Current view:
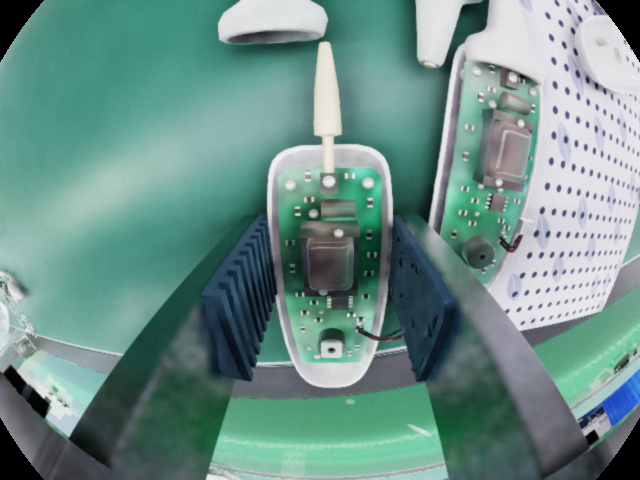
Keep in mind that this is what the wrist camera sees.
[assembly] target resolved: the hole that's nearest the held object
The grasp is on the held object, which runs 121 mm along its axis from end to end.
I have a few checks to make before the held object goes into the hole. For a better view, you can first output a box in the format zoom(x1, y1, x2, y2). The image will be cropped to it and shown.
zoom(130, 0, 480, 350)
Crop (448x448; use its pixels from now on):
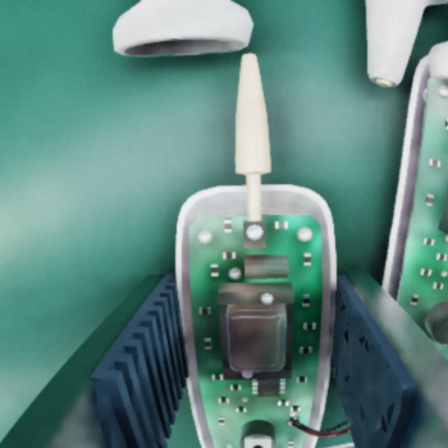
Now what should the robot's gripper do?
Swing the held object's back end 4° left and 6° away from the camera, pivoting on its leading end. Shift the held object 13.4 mm left. Then slide it straight in.
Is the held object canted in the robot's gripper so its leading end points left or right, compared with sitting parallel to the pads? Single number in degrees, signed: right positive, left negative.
0
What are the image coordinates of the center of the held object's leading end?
[249, 55]
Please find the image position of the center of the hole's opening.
[179, 47]
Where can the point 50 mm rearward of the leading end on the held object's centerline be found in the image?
[256, 297]
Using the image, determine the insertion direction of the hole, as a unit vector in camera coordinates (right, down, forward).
[0.05, -0.89, -0.46]
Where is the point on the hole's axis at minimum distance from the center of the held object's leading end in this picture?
[178, 51]
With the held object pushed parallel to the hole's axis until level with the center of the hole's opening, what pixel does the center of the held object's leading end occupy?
[249, 51]
